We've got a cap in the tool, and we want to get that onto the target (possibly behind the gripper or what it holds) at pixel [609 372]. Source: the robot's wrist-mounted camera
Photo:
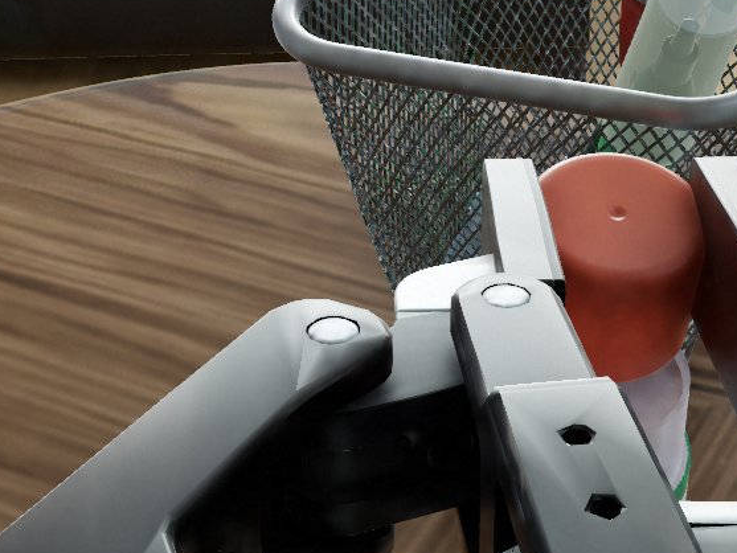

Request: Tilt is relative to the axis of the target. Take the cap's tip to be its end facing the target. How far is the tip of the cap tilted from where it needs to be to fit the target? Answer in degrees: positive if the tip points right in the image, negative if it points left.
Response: -6°
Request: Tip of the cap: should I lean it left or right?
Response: Right.
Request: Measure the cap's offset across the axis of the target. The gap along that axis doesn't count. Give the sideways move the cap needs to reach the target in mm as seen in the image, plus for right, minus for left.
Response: +2.0 mm
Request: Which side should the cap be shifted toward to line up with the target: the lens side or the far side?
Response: the lens side
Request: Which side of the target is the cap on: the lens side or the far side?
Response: the far side
